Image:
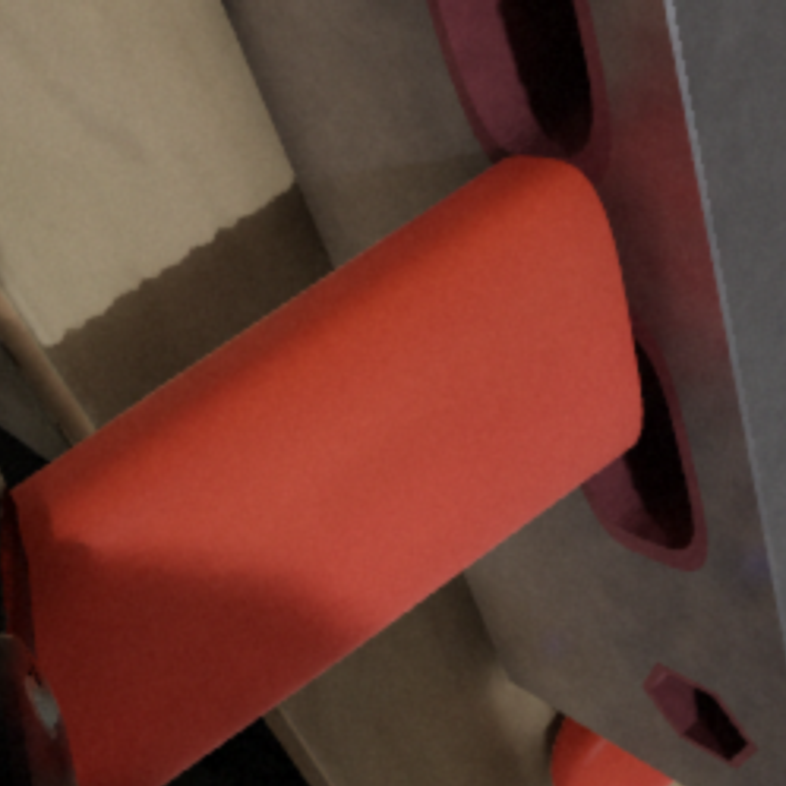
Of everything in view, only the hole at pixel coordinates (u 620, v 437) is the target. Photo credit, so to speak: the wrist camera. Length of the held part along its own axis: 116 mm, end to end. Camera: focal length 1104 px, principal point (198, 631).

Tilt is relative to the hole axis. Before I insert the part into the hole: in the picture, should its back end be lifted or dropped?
Dropped

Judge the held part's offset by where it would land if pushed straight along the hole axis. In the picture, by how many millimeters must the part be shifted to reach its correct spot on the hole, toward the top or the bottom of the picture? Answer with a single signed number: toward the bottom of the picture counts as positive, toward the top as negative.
+17.1 mm

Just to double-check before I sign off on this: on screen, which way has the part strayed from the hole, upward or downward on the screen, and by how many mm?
Upward, 17.1 mm

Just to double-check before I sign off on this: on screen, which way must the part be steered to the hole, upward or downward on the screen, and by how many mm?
Downward, 17.1 mm

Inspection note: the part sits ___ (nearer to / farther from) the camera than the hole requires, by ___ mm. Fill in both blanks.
Nearer to, 18.4 mm

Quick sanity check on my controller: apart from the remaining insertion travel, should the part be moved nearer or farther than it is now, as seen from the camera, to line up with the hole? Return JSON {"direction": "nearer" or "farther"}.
{"direction": "farther"}

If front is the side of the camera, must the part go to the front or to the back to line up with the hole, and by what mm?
To the back, 18.4 mm.
